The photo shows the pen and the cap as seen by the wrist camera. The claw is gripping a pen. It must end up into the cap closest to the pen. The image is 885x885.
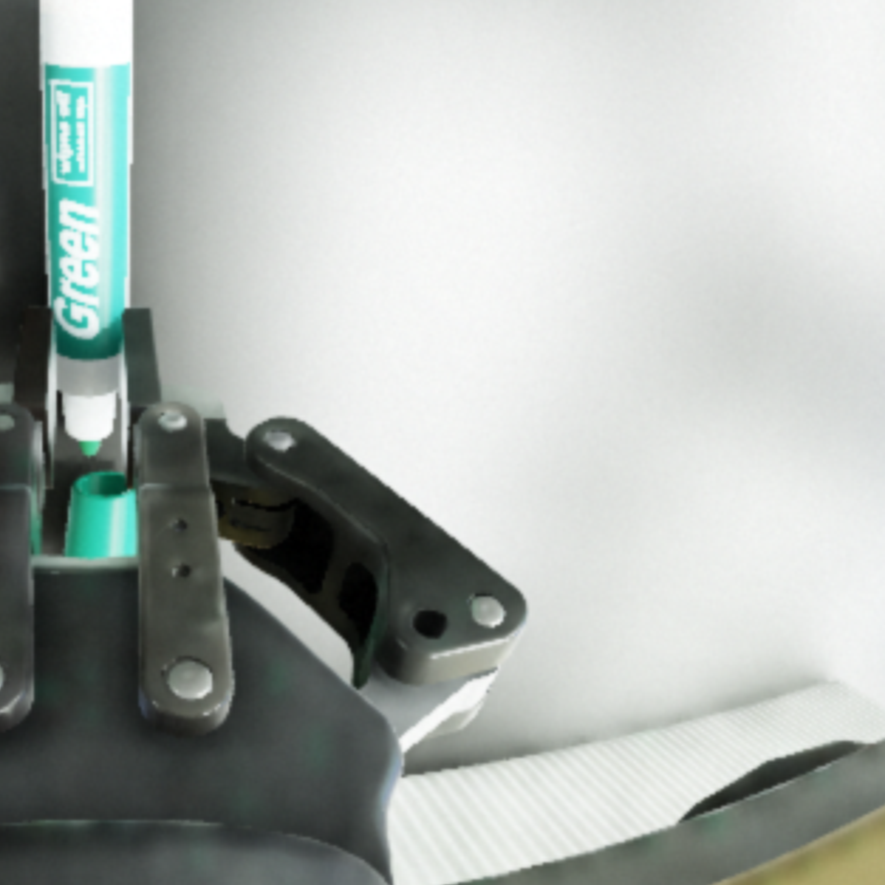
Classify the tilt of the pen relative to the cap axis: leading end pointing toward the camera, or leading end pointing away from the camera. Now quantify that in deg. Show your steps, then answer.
If it were straight, the pen would be seen about 67° from end-on
It's seen about 55° from end-on
Its tail end leans 67 - 55 = 12° toward the camera, so its leading end points away from the camera
Answer: Away, 12 degrees
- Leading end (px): [89, 452]
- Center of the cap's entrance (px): [105, 484]
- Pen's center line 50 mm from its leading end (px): [87, 263]
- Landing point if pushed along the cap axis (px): [89, 478]
